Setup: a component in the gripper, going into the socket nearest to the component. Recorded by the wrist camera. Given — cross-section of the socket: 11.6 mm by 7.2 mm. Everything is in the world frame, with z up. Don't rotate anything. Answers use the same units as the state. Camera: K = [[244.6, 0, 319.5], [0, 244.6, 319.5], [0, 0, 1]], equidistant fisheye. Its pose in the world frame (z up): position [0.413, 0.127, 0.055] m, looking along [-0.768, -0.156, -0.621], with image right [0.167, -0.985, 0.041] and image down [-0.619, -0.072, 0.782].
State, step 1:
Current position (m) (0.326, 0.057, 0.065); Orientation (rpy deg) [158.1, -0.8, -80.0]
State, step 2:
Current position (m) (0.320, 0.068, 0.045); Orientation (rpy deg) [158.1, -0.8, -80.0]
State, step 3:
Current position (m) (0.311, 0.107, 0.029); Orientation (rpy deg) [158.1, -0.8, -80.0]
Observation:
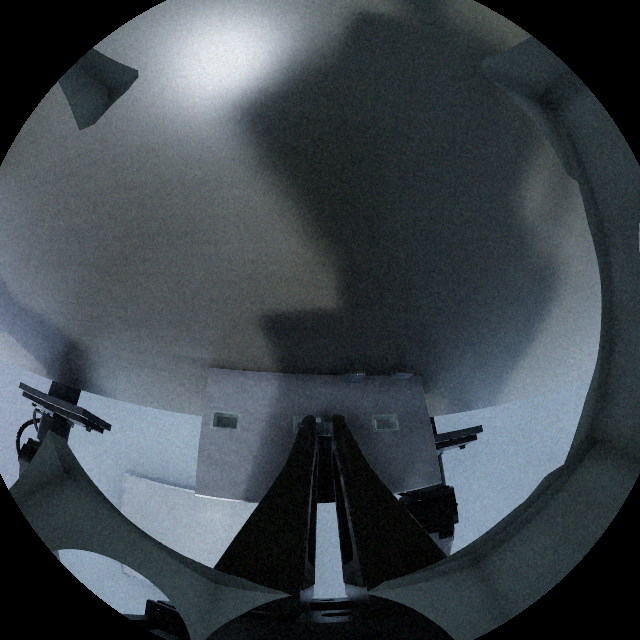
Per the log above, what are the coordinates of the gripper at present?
(0.311, 0.107, 0.029)

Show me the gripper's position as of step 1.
(0.326, 0.057, 0.065)

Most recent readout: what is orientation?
[158.1, -0.8, -80.0]
